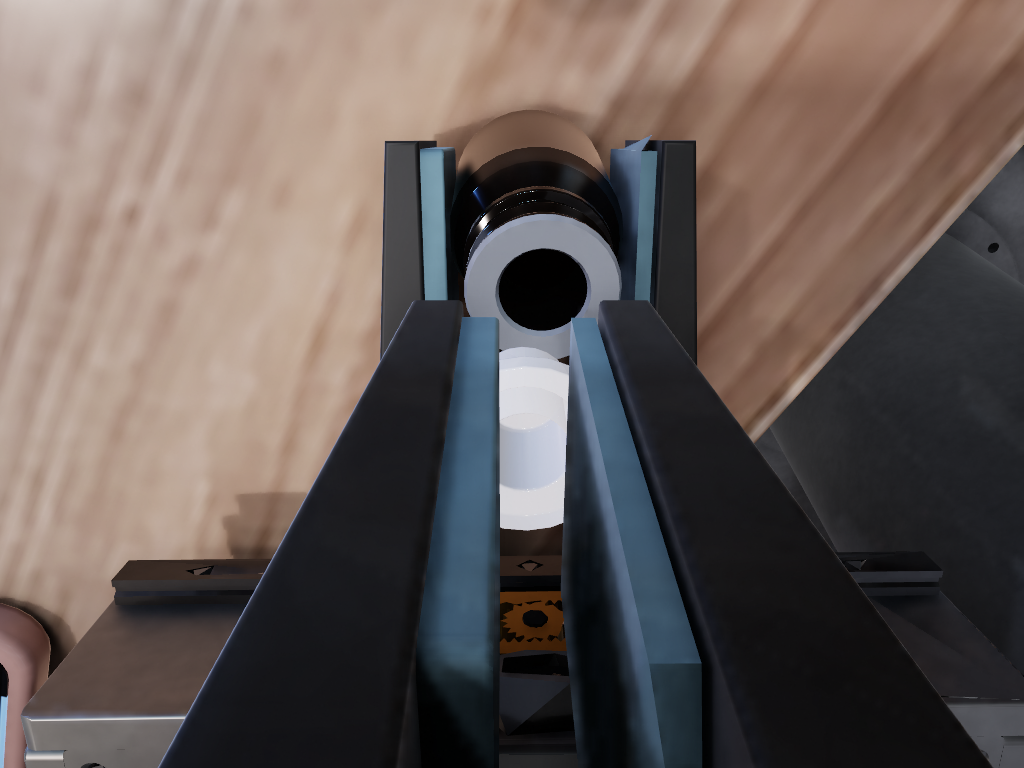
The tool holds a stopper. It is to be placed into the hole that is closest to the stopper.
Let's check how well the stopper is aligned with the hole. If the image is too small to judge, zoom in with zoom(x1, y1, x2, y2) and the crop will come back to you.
zoom(380, 170, 700, 490)
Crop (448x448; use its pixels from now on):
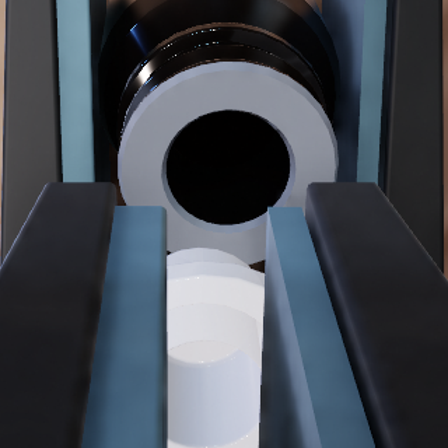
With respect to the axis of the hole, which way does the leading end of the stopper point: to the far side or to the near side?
far side
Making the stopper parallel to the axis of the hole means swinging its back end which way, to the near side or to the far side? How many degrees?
far side, 4°
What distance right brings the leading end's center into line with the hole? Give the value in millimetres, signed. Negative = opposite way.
3
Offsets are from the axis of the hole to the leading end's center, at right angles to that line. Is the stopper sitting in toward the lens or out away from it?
out
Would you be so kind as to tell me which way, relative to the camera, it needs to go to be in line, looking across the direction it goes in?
Toward the camera
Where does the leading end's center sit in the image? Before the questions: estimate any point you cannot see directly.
(199, 309)
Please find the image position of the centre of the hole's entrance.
(228, 173)
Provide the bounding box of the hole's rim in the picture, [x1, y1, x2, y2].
[164, 112, 292, 230]
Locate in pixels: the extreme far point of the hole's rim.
(233, 230)
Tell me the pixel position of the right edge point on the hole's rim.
(292, 166)
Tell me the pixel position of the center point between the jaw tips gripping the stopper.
(208, 410)
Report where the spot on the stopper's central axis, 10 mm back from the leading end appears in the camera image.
(203, 377)
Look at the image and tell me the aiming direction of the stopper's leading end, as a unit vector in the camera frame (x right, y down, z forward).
[-0.01, -0.44, 0.90]
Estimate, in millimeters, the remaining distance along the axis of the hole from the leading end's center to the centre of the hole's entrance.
18 mm
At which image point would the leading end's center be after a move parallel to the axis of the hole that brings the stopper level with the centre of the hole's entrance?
(193, 205)
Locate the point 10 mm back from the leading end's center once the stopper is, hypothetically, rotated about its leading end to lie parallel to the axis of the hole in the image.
(204, 387)
